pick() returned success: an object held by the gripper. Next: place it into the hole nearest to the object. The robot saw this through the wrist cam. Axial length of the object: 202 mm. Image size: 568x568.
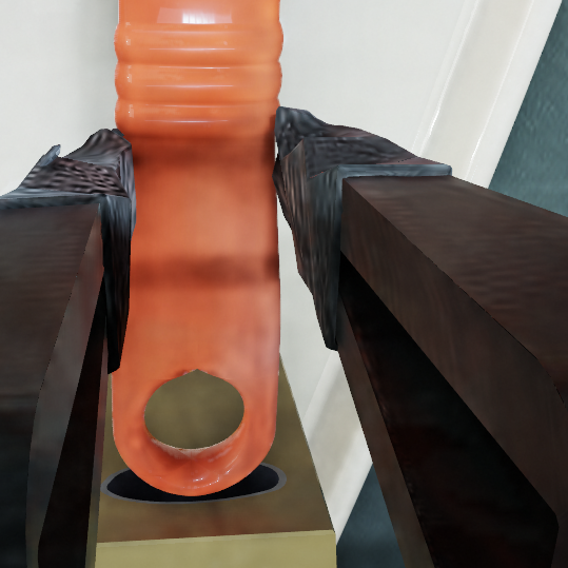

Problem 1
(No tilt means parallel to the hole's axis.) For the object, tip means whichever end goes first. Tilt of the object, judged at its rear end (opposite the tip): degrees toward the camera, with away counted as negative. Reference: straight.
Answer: 9°

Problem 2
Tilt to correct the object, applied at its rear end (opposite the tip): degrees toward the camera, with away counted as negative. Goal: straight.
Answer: -9°

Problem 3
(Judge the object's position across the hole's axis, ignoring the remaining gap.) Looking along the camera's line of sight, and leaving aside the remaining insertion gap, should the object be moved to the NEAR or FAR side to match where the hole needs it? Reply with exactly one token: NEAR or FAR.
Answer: FAR

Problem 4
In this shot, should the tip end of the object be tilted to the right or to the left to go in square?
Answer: It should be tilted to the right.

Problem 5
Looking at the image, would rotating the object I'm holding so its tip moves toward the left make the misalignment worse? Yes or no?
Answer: Yes

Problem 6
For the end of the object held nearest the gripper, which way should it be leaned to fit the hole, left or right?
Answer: left
